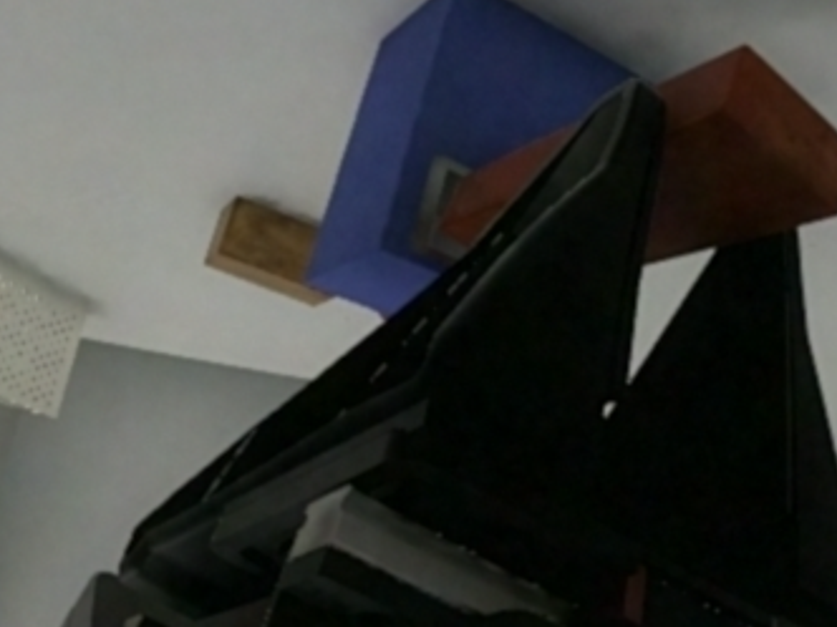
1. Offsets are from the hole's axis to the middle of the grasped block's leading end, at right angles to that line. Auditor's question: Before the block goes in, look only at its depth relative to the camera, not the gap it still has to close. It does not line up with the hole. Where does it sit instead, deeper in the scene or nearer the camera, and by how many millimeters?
Nearer the camera, 4 mm

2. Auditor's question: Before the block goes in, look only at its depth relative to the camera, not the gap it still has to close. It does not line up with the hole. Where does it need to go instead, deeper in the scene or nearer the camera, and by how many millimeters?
Deeper in the scene, 4 mm

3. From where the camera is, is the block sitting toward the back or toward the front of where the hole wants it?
front

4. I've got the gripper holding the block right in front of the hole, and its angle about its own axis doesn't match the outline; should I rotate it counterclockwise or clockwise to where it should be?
Rotate it 10° counterclockwise.
